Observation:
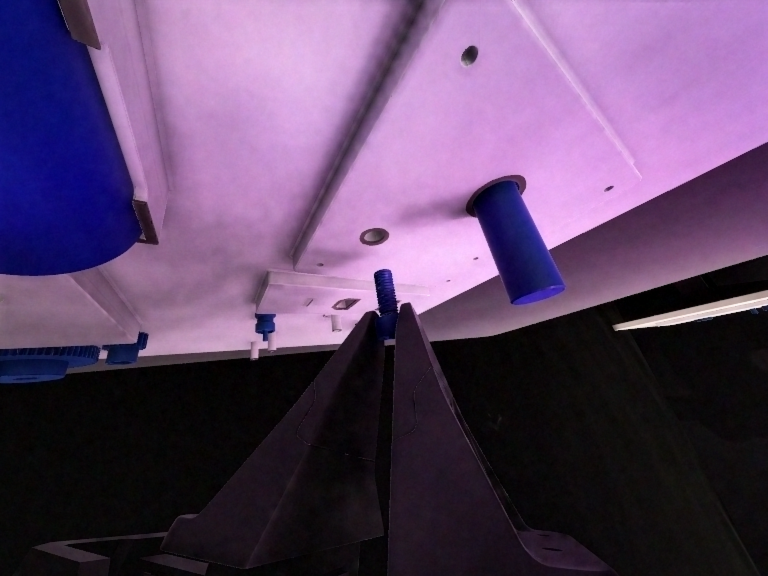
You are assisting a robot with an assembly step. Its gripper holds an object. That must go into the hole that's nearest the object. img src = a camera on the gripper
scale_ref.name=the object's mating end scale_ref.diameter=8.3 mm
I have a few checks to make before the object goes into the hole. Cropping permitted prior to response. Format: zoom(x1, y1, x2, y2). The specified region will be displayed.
zoom(330, 190, 470, 330)
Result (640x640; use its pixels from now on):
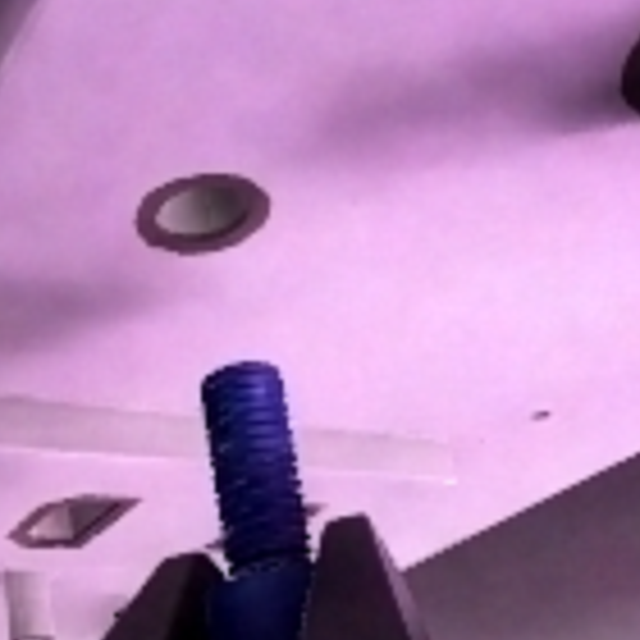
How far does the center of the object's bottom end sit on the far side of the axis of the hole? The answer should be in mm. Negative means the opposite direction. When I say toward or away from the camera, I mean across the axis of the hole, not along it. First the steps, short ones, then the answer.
Leading end at x=240, y=379, hole at x=203, y=215
Gap along the axis ≈ 12.7 mm
Pushed straight in, it lands at x=219, y=266
Its miss has a component of 52.7 px further from the camera
Scale that way ≈ 5.61 px/mm
Offset = 52.7 / 5.61 = 9.4 mm
Answer: 9.4
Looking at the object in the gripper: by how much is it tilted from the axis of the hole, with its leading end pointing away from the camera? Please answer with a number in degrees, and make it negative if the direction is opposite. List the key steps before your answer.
Leading end at x=240, y=379
20 mm back along its center line: x=275, y=580
If it were straight, that would be at x=277, y=578
The difference has a component of 1.3 px further from the camera
At about 2.81 px/mm, that's 1.3 / 2.81 = 0.5 mm
Its rear end leans asin(0.5 / 20) = 1° that way, so its leading end points nearer to the camera
Answer: -1
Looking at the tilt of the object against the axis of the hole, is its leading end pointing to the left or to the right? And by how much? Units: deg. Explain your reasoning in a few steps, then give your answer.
Leading end at x=240, y=379
20 mm back along its center line: x=275, y=580
If it were straight, that would be at x=277, y=578
The difference has a component of 3.1 px to the left
At about 11.13 px/mm, that's 3.1 / 11.13 = 0.3 mm
Its rear end leans asin(0.3 / 20) = 1° that way, so its leading end points to the right
Answer: Right, 1 degree
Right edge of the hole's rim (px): x=250, y=207
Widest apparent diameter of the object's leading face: 84 px
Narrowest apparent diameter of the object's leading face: 34 px
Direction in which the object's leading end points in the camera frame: [-0.16, -0.93, 0.34]
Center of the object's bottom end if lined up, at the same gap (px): x=225, y=336
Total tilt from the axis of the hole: 2 degrees
